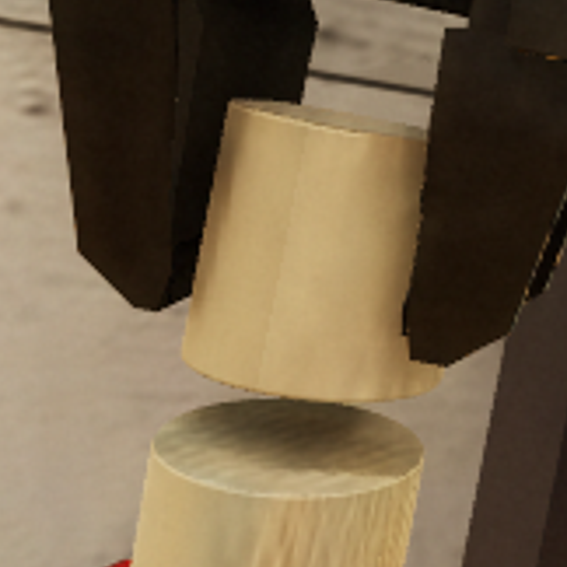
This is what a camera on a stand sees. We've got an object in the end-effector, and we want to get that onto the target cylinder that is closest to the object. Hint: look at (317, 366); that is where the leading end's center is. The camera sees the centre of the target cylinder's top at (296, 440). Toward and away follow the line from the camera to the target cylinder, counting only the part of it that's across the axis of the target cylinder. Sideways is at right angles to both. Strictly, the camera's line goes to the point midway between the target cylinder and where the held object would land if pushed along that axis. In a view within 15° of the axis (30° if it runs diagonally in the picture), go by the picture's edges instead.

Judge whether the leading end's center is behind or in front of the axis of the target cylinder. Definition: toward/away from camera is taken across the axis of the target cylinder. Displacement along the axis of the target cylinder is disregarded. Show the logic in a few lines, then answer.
Leading end at (317, 366), target cylinder at (296, 440)
Gap along the axis ≈ 7.3 mm
Pushed straight on, it lands at (307, 424)
Its miss has a component of 16.3 px away from the viewer
Scale that way ≈ 3.31 px/mm
Offset = 16.3 / 3.31 = 4.9 mm
=> behind

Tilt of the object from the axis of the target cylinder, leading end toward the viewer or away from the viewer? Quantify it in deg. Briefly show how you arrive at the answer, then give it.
If it were straight, the object would be seen about 71° from end-on
It's seen about 74° from end-on
Its top leans 74 - 71 = 3° away from the viewer, so its leading end points toward the viewer
=> 3° toward

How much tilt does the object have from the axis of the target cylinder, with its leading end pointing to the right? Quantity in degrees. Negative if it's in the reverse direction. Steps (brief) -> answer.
Leading end at (317, 366)
20 mm back along its center line: (350, 201)
If it were straight, that would be at (346, 202)
The difference has a component of 3.8 px to the right
At about 9.32 px/mm, that's 3.8 / 9.32 = 0.4 mm
Its top leans asin(0.4 / 20) = 1° that way, so its leading end points to the left
=> -1
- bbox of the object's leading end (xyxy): [179, 333, 441, 404]
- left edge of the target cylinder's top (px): (152, 432)
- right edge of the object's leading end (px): (442, 378)
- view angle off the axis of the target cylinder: 68°
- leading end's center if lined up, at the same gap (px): (306, 379)
